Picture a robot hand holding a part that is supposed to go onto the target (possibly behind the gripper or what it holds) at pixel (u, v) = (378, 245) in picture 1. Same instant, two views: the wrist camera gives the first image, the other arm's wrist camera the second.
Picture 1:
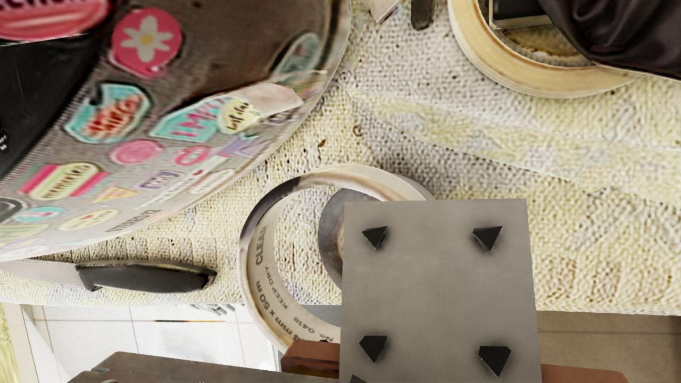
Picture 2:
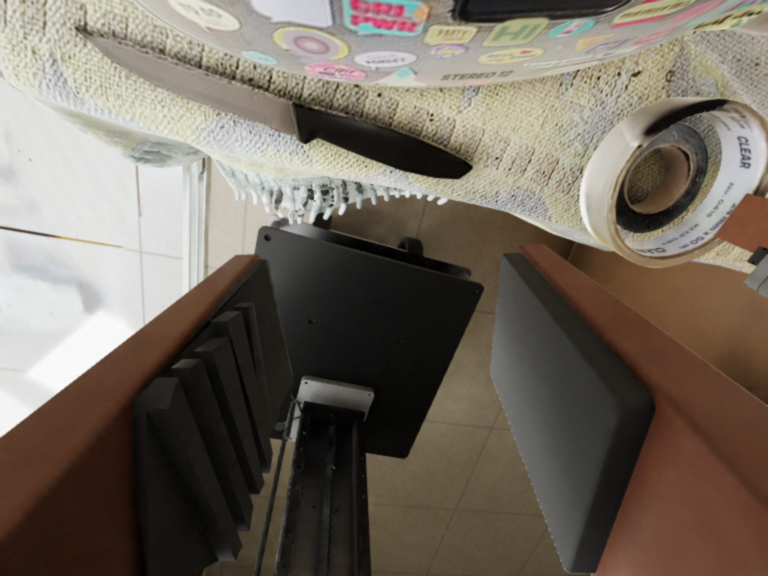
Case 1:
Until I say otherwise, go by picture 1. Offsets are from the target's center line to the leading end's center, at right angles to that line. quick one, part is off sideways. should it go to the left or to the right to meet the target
to the right

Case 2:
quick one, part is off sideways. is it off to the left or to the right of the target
to the left

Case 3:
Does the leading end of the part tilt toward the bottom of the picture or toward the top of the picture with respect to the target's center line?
up

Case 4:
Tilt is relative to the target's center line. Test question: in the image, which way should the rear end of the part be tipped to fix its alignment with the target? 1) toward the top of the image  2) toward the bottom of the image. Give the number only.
1

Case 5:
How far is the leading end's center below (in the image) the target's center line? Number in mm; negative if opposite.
2
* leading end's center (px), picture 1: [349, 254]
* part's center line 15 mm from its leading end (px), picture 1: [341, 265]
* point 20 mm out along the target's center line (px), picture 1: [371, 257]
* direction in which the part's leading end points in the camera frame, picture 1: [0.27, -0.18, 0.95]
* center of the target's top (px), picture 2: [657, 180]
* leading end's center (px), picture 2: [654, 179]
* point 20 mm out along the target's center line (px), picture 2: [682, 185]
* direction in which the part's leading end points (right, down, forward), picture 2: [-0.08, -0.47, 0.88]
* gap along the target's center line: 12 mm
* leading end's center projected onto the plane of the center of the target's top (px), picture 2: [640, 177]
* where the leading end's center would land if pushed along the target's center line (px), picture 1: [355, 247]
